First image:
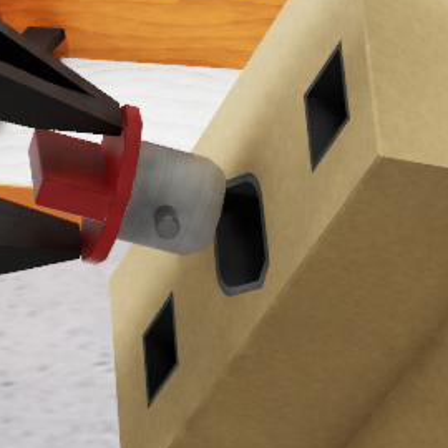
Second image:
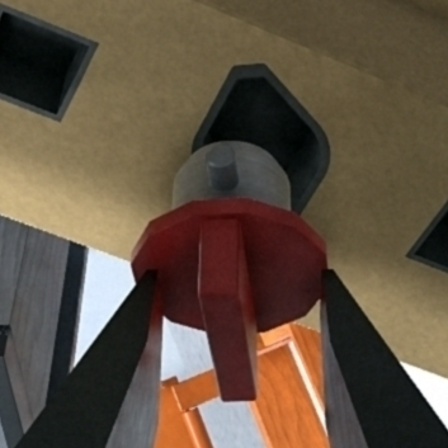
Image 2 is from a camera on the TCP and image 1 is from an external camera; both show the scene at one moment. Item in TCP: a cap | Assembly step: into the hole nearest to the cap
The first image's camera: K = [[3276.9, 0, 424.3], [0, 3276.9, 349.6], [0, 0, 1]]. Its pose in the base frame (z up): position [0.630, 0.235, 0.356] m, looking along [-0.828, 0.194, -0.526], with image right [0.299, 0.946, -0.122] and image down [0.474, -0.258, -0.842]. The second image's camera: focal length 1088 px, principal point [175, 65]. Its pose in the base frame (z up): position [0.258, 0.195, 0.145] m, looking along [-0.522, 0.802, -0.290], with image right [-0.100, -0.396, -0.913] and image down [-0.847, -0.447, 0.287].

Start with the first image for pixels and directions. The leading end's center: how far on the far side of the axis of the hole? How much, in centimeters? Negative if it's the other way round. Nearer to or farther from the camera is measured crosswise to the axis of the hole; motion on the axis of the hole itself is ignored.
-0.4

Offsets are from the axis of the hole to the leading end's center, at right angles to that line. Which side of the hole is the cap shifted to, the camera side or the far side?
The camera side, 4 mm.

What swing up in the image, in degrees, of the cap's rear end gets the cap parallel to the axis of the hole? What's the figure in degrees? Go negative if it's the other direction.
-5

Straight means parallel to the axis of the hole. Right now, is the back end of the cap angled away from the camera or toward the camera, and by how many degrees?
Away from the camera, 8 degrees
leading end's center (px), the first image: [213, 211]
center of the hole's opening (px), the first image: [239, 234]
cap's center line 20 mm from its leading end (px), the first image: [96, 181]
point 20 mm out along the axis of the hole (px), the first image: [126, 216]
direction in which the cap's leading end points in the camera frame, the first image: [0.93, 0.23, 0.27]
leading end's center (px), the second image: [231, 173]
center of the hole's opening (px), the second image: [260, 156]
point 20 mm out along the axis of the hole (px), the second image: [264, 243]
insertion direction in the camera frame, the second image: [0.04, -0.53, 0.85]
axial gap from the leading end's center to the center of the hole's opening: 0.6 cm
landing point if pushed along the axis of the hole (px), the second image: [231, 147]
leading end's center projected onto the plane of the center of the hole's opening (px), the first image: [249, 217]
